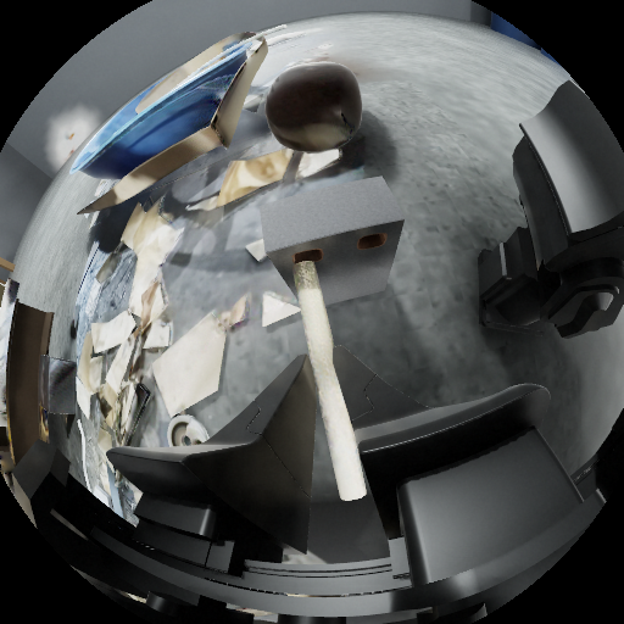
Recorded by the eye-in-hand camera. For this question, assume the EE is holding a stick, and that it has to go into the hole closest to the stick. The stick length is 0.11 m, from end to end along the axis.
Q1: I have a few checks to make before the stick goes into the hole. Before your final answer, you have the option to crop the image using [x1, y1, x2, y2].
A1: [230, 220, 370, 360]
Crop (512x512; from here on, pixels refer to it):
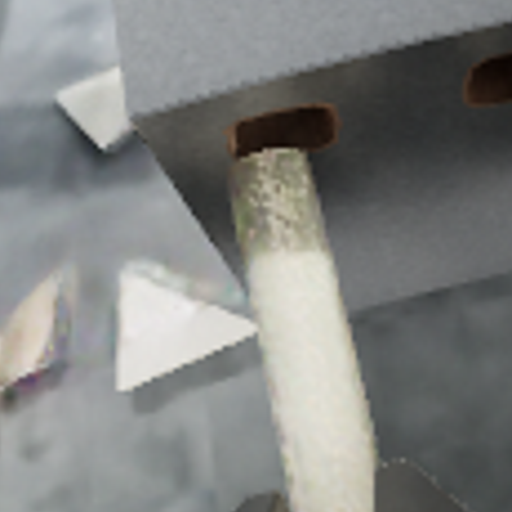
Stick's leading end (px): (266, 163)
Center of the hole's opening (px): (283, 135)
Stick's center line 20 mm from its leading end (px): (295, 298)
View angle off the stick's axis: 59°
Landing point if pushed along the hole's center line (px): (264, 155)
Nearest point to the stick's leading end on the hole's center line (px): (285, 143)
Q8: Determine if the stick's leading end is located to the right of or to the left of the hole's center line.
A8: Left
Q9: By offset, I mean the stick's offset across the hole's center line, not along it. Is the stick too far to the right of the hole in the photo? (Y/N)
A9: N
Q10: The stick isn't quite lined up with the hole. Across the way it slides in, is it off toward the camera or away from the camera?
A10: away
